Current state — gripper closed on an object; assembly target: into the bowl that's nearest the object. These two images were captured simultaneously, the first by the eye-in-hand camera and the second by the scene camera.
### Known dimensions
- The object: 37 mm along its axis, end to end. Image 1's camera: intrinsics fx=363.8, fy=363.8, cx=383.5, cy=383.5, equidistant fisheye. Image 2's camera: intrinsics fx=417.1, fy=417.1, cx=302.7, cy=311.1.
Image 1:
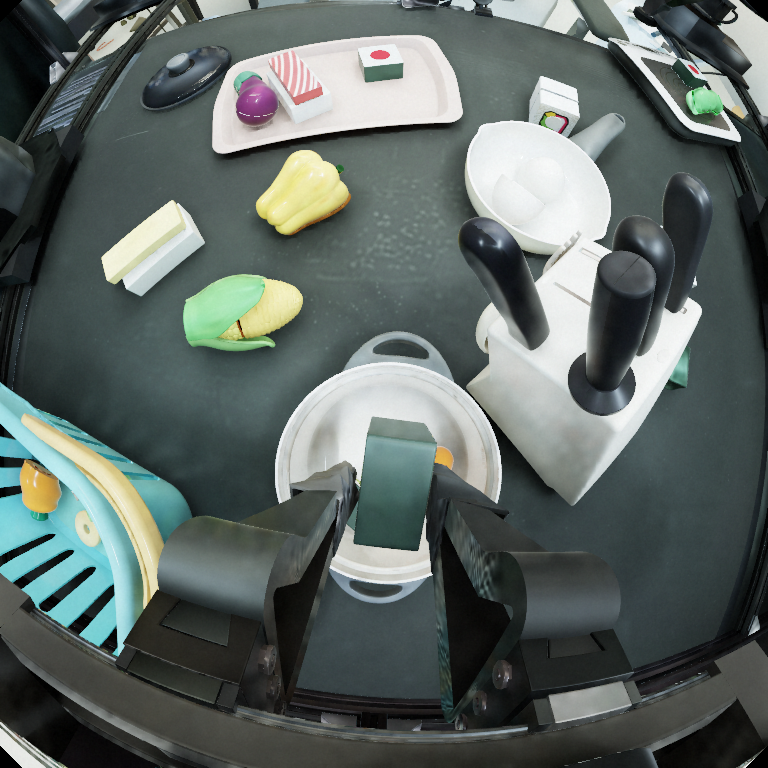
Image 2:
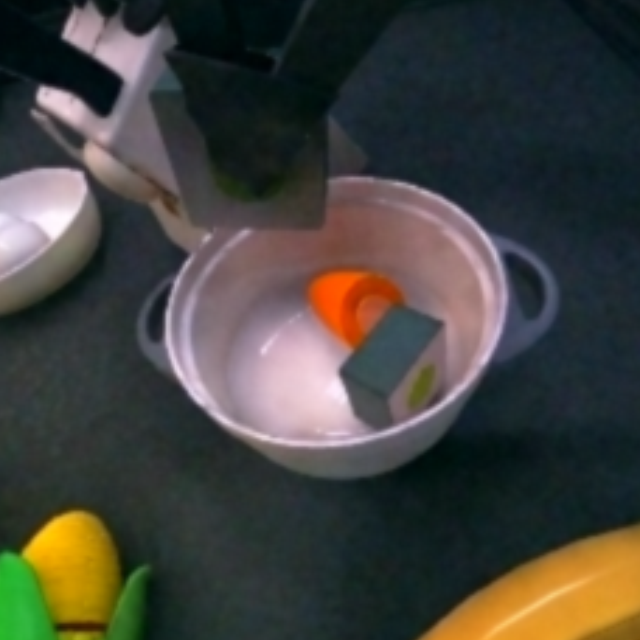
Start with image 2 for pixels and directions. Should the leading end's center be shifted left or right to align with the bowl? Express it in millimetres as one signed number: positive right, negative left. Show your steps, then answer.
Leading end at x=262, y=205, bowl at x=324, y=282
Gap along the axis ≈ 35.4 mm
Pushed straight in, it lands at x=288, y=285
Its miss has a component of 35.0 px left
Scale that way ≈ 2.86 px/mm
Offset = 35.0 / 2.86 = 12.2 mm
=> 12.2
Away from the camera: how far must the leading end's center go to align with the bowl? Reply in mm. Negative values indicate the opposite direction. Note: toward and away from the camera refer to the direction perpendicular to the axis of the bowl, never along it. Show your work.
Leading end at x=262, y=205, bowl at x=324, y=282
Gap along the axis ≈ 35.4 mm
Pushed straight in, it lands at x=288, y=285
Its miss has a component of 6.7 px farther from the camera
Scale that way ≈ 2.12 px/mm
Offset = 6.7 / 2.12 = 3.2 mm
=> -3.2
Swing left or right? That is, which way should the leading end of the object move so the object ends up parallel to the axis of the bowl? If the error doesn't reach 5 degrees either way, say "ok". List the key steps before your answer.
Leading end at x=262, y=205
10 mm back along its center line: x=257, y=175
If it were straight, that would be at x=252, y=176
The difference has a component of 5.2 px right
At about 3.73 px/mm, that's 5.2 / 3.73 = 1.4 mm
Its back end leans asin(1.4 / 10) = 8° that way, so its leading end points left
=> Right
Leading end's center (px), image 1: x=391, y=463
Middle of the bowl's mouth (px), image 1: x=388, y=478
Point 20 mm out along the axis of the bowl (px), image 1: x=388, y=487
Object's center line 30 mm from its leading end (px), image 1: x=393, y=490
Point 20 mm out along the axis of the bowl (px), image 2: x=314, y=240
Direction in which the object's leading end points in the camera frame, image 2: [0.05, 0.61, 0.79]
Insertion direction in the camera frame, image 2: [0.19, 0.60, 0.78]
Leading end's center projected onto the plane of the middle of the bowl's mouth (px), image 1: x=391, y=453
